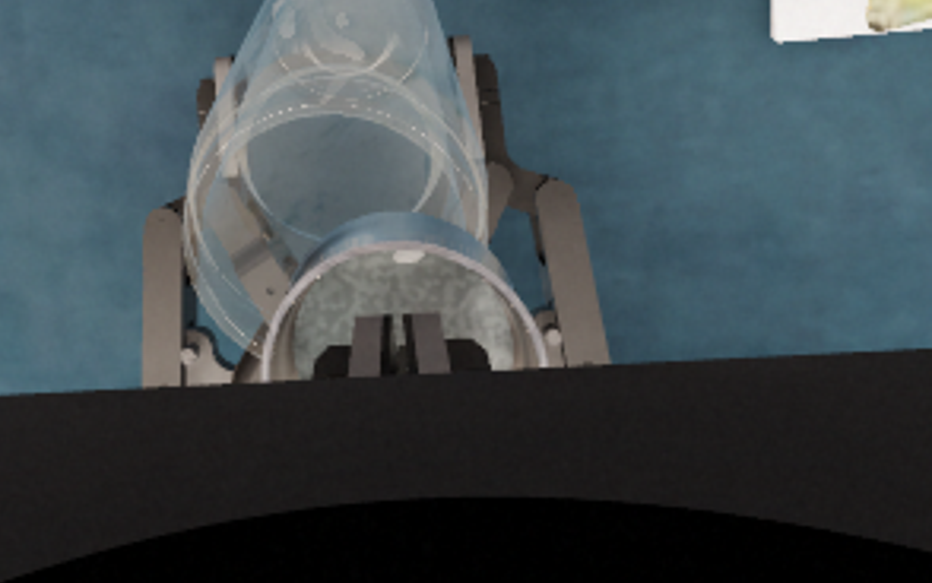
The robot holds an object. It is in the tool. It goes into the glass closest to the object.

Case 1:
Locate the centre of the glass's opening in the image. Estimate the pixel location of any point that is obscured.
(332, 243)
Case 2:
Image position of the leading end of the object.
(400, 326)
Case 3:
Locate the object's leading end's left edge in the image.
(282, 321)
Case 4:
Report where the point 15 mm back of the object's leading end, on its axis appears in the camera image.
(402, 362)
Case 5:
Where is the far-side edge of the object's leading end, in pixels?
(399, 439)
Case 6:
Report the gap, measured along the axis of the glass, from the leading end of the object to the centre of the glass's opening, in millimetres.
3.0 mm
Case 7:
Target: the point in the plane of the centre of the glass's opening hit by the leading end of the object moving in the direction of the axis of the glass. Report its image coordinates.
(400, 318)
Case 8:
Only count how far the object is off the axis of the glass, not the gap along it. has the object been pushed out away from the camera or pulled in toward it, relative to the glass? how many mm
pushed out away from the camera, 15.8 mm
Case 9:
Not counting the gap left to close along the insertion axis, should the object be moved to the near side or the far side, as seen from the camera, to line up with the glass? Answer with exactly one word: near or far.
near
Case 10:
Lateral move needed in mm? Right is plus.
-13.7 mm
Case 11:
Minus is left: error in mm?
13.7 mm
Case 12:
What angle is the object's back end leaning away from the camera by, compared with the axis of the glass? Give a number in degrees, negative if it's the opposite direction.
-6
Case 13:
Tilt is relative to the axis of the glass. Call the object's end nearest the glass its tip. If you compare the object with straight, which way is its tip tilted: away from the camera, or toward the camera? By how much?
Away from the camera, 6 degrees
